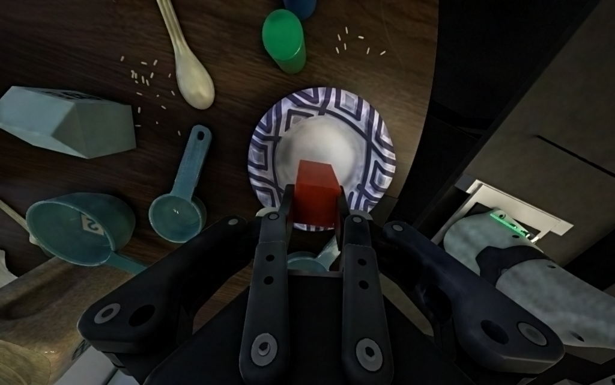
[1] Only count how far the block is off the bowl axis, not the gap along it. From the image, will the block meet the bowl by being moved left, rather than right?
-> No

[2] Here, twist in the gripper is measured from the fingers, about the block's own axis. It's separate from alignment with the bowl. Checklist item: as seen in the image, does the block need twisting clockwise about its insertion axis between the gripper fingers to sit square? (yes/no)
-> No

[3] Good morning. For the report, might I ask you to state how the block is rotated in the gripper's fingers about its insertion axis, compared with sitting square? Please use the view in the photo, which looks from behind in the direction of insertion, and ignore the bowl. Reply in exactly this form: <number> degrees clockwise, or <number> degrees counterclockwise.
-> 7 degrees clockwise
